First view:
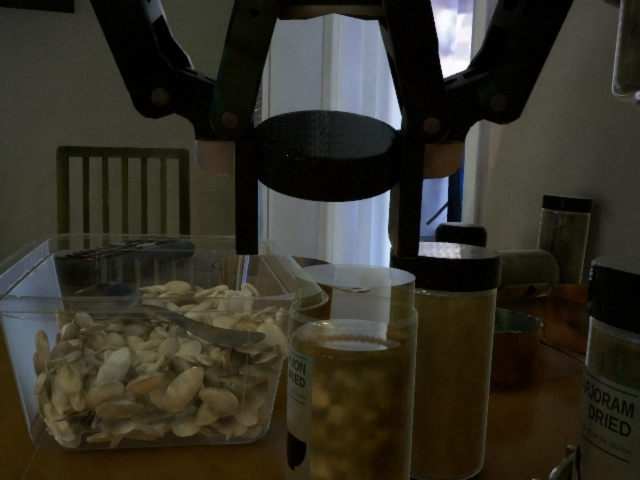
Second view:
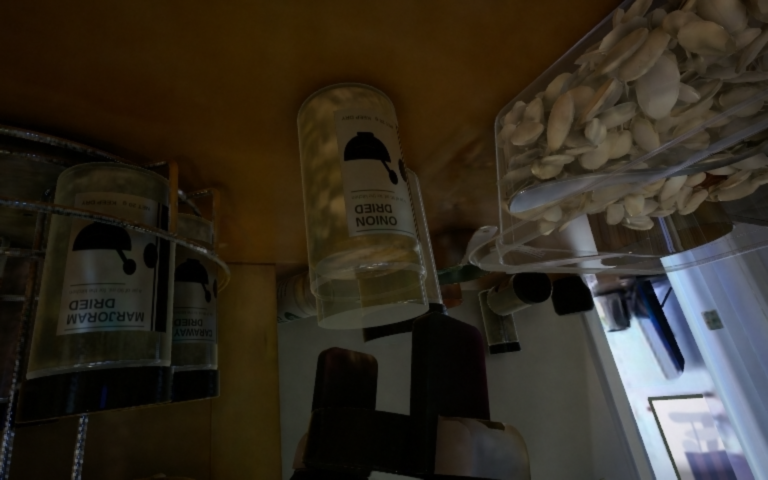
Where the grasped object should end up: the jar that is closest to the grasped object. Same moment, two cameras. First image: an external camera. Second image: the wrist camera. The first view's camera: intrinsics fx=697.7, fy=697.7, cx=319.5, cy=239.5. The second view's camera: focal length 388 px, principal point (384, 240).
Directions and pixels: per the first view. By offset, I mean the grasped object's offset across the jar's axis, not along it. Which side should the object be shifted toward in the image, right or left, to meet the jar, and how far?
Right, 10.5 mm

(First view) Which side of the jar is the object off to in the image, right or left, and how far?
Left, 10.5 mm

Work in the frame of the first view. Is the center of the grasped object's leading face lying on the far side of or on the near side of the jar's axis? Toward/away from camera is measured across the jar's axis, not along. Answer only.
near side

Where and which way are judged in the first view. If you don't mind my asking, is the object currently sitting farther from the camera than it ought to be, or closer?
closer

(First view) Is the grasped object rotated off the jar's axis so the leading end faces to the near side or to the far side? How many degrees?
far side, 20 degrees

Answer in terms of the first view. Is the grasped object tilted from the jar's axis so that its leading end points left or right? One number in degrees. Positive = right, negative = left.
-1

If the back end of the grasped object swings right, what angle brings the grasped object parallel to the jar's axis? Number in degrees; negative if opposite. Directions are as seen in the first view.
-1
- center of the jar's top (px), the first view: (354, 273)
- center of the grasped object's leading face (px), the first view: (326, 171)
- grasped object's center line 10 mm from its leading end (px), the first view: (328, 140)
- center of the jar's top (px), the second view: (374, 318)
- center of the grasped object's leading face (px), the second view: (388, 426)
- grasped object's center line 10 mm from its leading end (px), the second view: (383, 465)
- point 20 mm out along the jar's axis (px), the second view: (382, 377)
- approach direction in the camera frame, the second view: [-0.14, -0.92, 0.35]
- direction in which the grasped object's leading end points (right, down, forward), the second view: [0.14, -0.82, 0.55]
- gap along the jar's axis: 33.5 mm
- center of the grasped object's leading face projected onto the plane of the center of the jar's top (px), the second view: (372, 310)
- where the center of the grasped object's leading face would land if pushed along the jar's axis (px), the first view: (322, 278)

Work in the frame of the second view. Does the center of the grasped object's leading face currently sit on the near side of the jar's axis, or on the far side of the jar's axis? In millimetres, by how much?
near side, 14.3 mm
